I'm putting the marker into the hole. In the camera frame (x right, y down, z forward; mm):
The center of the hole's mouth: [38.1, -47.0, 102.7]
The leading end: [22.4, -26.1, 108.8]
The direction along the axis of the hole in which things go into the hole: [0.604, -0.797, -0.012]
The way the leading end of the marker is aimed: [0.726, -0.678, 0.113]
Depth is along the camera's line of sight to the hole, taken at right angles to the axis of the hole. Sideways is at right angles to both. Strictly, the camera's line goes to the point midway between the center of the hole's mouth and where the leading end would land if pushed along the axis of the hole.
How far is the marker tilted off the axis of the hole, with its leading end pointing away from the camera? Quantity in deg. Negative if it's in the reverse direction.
+7
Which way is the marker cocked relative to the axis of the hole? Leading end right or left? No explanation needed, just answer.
right
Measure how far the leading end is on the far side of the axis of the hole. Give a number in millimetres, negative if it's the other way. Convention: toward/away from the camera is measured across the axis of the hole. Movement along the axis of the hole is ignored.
+6
